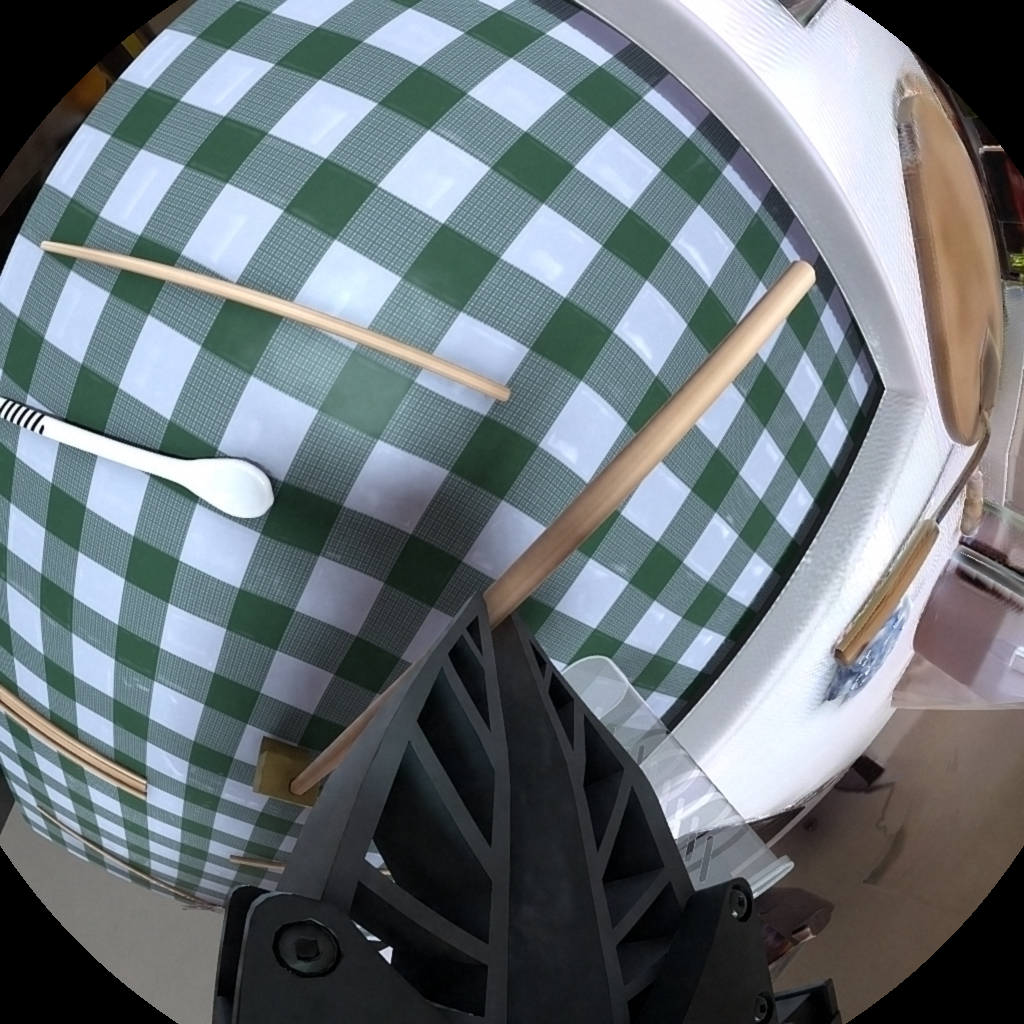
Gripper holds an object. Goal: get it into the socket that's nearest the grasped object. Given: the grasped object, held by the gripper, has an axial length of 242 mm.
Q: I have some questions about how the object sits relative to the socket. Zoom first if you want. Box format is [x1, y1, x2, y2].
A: [260, 730, 360, 830]
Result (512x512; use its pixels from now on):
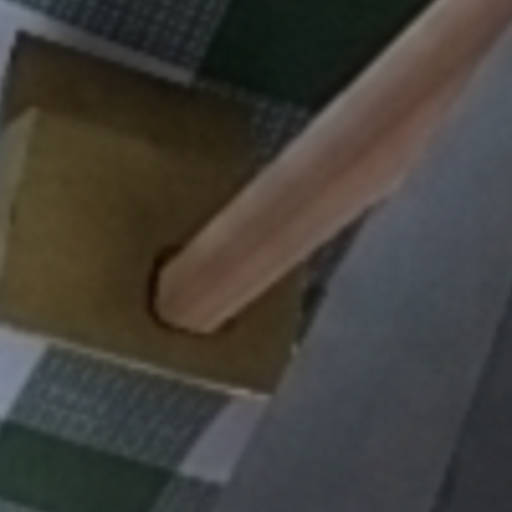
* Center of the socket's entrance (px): (194, 292)
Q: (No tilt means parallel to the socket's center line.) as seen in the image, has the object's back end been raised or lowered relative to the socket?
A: it's been raised.
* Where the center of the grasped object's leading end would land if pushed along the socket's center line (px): (180, 301)
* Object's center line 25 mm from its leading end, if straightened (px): (235, 300)
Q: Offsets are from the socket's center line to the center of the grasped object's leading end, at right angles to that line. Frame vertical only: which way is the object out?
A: Toward the bottom
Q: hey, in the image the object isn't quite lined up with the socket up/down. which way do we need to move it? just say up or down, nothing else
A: up
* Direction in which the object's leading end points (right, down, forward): [-0.59, 0.68, 0.43]
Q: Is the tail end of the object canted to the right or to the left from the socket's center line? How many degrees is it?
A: 1° right
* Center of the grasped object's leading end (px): (185, 301)
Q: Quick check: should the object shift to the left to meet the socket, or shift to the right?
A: It should shift to the right.
